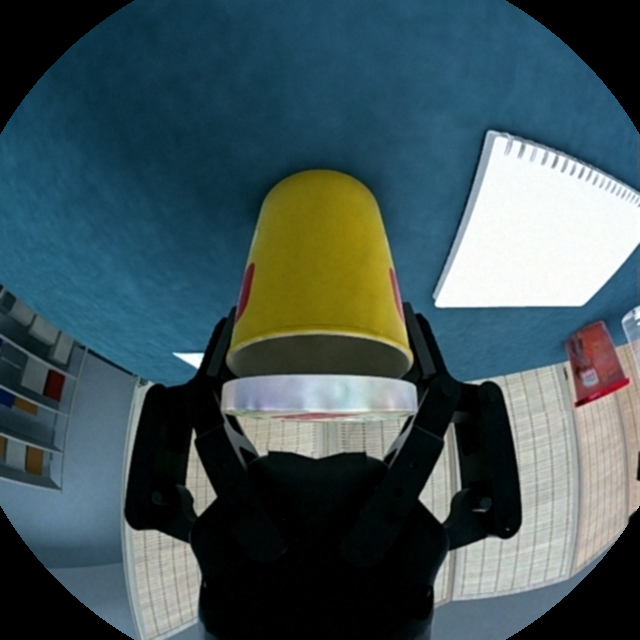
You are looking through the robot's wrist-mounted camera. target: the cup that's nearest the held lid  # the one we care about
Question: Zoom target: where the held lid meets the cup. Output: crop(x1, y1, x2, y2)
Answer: crop(200, 200, 520, 520)
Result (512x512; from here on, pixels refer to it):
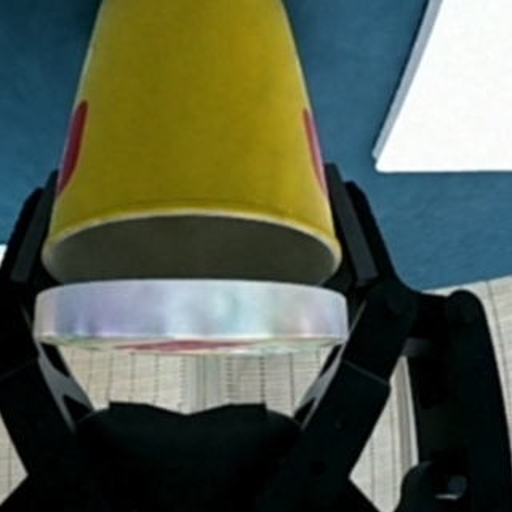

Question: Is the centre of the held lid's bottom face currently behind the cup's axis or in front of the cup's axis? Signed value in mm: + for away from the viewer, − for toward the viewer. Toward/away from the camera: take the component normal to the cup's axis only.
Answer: 5.6

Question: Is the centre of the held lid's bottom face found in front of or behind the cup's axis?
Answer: Behind

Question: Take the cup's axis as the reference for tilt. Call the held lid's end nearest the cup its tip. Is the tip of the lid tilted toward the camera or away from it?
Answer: toward

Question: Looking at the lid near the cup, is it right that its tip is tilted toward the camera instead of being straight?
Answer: Yes

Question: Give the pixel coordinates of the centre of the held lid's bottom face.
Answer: (191, 312)

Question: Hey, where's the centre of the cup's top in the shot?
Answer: (191, 278)

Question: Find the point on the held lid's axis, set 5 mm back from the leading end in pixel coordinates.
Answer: (190, 333)

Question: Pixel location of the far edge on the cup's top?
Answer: (191, 312)

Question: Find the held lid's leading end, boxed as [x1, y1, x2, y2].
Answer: [36, 279, 345, 328]

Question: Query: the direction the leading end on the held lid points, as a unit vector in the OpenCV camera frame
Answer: [0.01, -0.90, 0.43]

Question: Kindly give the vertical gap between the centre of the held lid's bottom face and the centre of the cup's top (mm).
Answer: 6.7 mm

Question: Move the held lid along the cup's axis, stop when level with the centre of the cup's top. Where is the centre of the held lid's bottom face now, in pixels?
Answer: (191, 285)

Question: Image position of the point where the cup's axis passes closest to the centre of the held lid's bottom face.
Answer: (191, 307)
